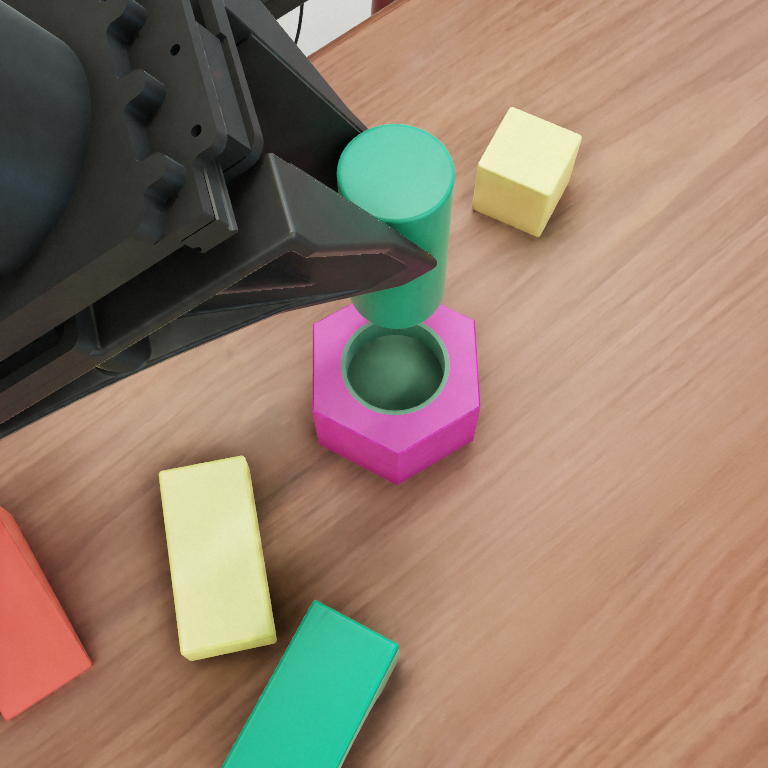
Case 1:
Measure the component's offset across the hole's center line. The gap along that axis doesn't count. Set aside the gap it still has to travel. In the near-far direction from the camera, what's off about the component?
It's too far from the camera.

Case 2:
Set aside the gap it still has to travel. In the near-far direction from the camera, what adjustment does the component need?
Move it nearer the camera.
